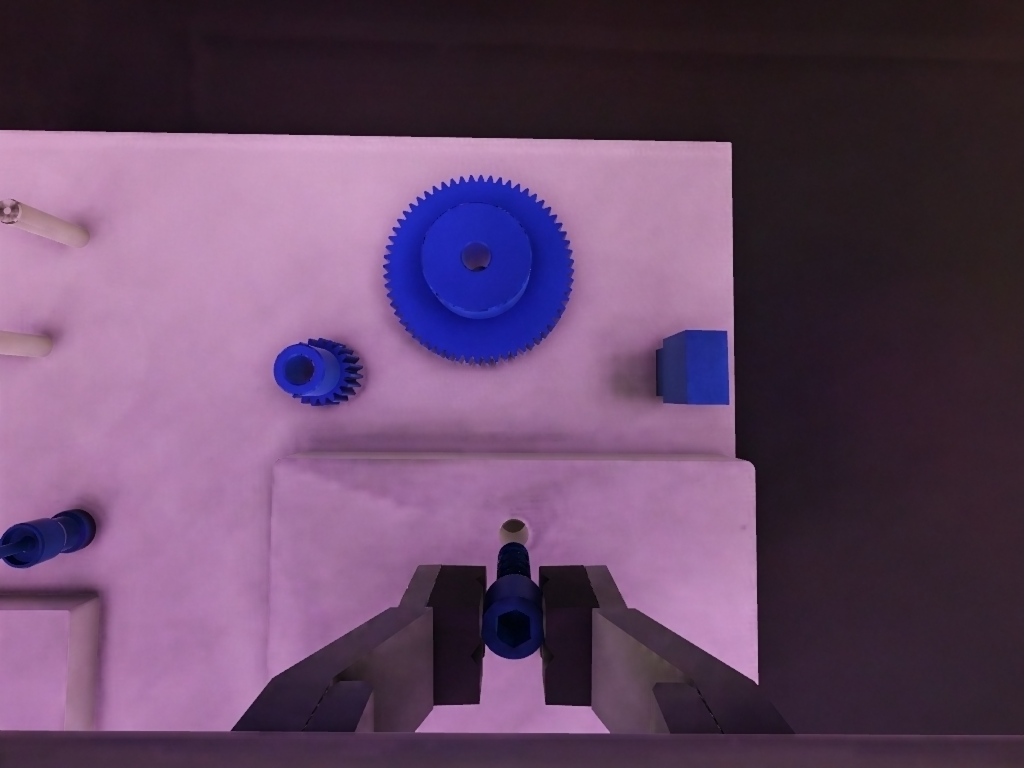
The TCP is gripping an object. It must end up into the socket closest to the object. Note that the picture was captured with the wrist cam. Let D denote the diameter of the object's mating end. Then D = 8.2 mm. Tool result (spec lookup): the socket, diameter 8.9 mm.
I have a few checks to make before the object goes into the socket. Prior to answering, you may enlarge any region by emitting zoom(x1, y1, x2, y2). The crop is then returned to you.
zoom(450, 510, 590, 650)
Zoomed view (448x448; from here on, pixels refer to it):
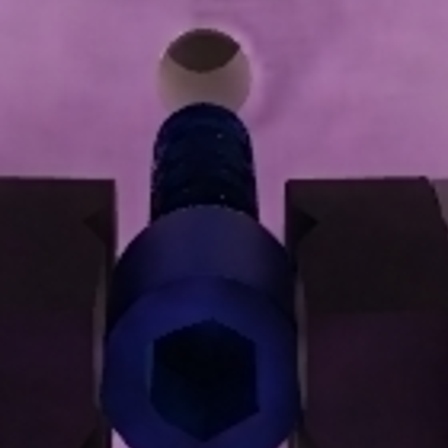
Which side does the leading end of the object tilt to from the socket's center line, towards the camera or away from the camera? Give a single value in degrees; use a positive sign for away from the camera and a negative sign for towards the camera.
-4
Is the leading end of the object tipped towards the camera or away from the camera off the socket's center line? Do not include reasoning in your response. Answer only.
towards
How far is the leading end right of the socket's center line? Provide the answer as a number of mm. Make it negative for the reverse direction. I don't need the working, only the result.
0
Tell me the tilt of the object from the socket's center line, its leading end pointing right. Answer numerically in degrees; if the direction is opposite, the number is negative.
1
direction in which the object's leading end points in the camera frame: [0.01, -0.04, 1.00]
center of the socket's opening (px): (204, 76)
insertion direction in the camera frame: [-0.01, 0.03, 1.00]
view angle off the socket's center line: 20°
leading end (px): (202, 147)
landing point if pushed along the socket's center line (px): (200, 75)
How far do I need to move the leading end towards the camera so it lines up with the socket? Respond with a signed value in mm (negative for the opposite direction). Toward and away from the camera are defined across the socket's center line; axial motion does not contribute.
0
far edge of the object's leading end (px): (204, 196)
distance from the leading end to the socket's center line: 0 mm
